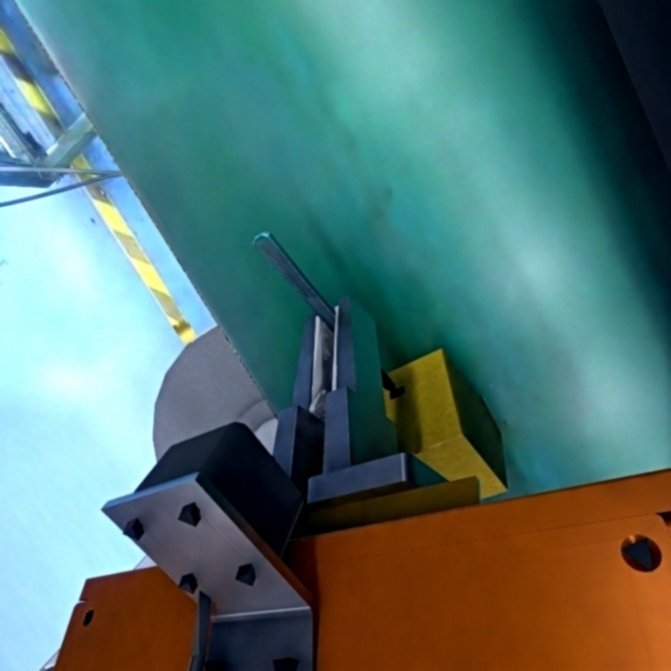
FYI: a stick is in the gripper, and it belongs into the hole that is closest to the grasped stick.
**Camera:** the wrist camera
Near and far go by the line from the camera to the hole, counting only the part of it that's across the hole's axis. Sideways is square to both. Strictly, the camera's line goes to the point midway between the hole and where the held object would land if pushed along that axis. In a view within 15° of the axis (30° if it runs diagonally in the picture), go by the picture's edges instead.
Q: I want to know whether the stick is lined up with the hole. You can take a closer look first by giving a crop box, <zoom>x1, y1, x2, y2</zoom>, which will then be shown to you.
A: <zoom>330, 330, 430, 430</zoom>
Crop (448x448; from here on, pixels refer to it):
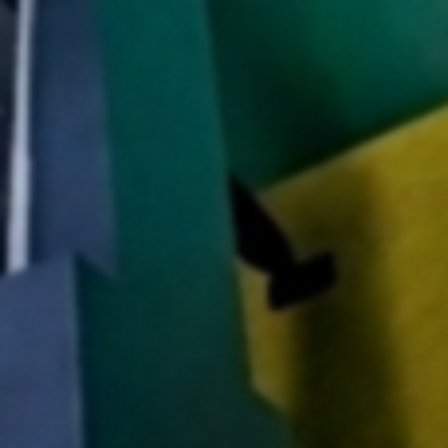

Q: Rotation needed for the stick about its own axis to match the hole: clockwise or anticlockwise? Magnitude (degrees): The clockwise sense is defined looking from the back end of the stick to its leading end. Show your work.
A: Across its leading end, its midline runs from (276, 279) to (302, 273)
Matched to the hole, that would run from (276, 282) to (302, 270)
So it's rolled about 14° clockwise
Final answer: anticlockwise, 14°

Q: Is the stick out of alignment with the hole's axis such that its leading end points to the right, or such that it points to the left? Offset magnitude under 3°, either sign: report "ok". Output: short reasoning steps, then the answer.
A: Leading end at (289, 276)
10 mm back along its center line: (230, 208)
If it were straight, that would be at (230, 208)
The difference has a component of 0.0 px to the left
At about 11.72 px/mm, that's 0.0 / 11.72 = 0.0 mm
Its back end leans asin(0.0 / 10) = 0° that way
Final answer: ok

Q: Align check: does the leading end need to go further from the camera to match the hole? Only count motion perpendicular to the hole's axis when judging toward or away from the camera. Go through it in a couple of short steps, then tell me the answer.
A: Leading end at (289, 276), hole at (301, 282)
Gap along the axis ≈ 0.0 mm
Pushed straight in, it lands at (289, 276)
Its miss has a component of 11.6 px further from the camera
Scale that way ≈ 7.67 px/mm
Offset = 11.6 / 7.67 = 1.5 mm
Final answer: no
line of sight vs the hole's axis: 49°
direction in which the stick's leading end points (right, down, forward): [0.57, 0.65, 0.51]
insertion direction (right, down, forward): [0.57, 0.64, 0.52]
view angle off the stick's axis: 49°
